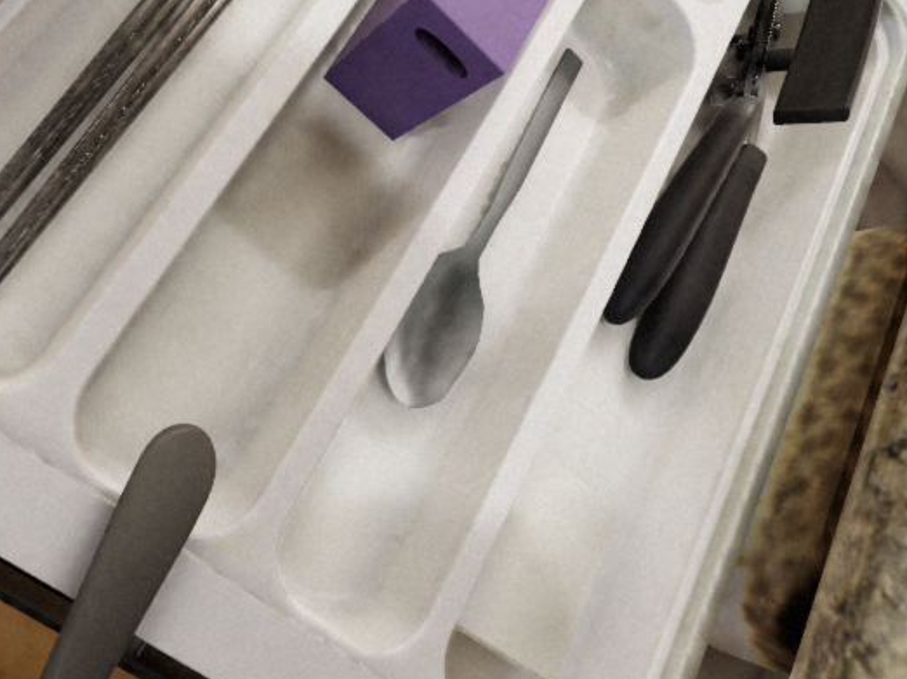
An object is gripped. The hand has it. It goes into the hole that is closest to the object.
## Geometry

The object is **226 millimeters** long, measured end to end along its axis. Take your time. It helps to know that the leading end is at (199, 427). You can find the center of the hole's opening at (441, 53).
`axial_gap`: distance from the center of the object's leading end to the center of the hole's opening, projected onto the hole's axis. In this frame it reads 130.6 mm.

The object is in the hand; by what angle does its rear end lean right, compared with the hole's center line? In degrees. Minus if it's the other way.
5
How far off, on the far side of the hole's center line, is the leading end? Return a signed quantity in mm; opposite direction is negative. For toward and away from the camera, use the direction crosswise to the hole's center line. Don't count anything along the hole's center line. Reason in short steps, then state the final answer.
Leading end at (199, 427), hole at (441, 53)
Gap along the axis ≈ 130.6 mm
Pushed straight in, it lands at (431, 59)
Its miss has a component of 10.0 px away from the camera
Scale that way ≈ 2.58 px/mm
Offset = 10.0 / 2.58 = 3.9 mm
So: 3.9
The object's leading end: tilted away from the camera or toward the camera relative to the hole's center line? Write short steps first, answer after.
If it were straight, the object would be seen about 84° from end-on
It's seen about 72° from end-on
Its rear end leans 84 - 72 = 12° toward the camera, so its leading end points away from the camera
So: away
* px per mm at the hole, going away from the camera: 2.6
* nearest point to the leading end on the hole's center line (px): (205, 429)
